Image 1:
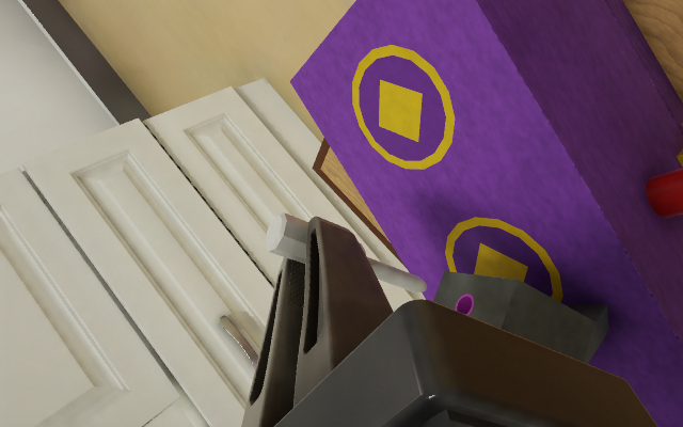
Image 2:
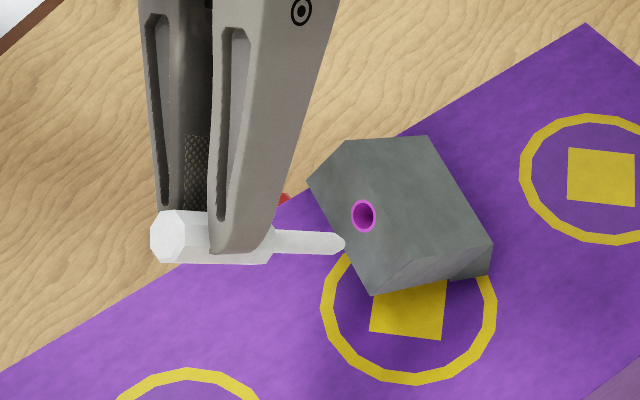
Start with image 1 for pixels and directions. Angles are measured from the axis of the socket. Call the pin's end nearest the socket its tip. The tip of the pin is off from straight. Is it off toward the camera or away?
away
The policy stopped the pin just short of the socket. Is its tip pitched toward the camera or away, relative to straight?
Its tip is pitched away from the camera.
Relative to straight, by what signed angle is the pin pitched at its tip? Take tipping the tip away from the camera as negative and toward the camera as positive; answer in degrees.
-6.7°
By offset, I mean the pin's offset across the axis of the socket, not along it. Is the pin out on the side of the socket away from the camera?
Yes
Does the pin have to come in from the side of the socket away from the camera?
Yes
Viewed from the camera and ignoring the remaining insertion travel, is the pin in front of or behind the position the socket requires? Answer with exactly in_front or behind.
behind
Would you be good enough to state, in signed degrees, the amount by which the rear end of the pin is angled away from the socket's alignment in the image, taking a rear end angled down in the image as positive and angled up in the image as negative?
+4.6°
